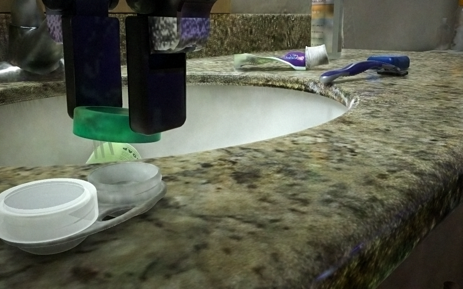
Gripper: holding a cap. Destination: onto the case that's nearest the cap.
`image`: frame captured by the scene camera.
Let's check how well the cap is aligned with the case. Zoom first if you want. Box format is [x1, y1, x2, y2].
[30, 100, 180, 250]
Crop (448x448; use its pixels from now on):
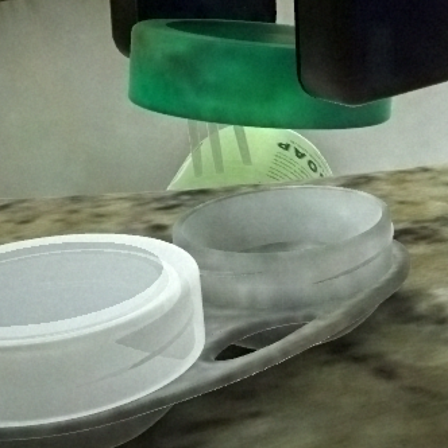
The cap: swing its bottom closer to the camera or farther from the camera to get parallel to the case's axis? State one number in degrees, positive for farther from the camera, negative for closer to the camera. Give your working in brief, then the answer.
Bottom at (262, 107)
10 mm back along its center line: (268, 25)
If it were straight, that would be at (256, 26)
The difference has a component of 1.4 px farther from the camera
At about 1.56 px/mm, that's 1.4 / 1.56 = 0.9 mm
Its back end leans asin(0.9 / 10) = 5° that way, so its bottom points closer to the camera
Answer: 5
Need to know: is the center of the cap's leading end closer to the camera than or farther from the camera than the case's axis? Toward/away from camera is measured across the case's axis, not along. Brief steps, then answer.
Bottom at (262, 107), case at (283, 217)
Gap along the axis ≈ 15.0 mm
Pushed straight on, it lands at (272, 223)
Its miss has a component of 5.2 px closer to the camera
Scale that way ≈ 2.59 px/mm
Offset = 5.2 / 2.59 = 2.0 mm
Answer: closer
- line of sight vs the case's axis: 71°
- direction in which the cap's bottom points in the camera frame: [-0.11, 0.98, 0.15]
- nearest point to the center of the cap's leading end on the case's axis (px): (274, 102)
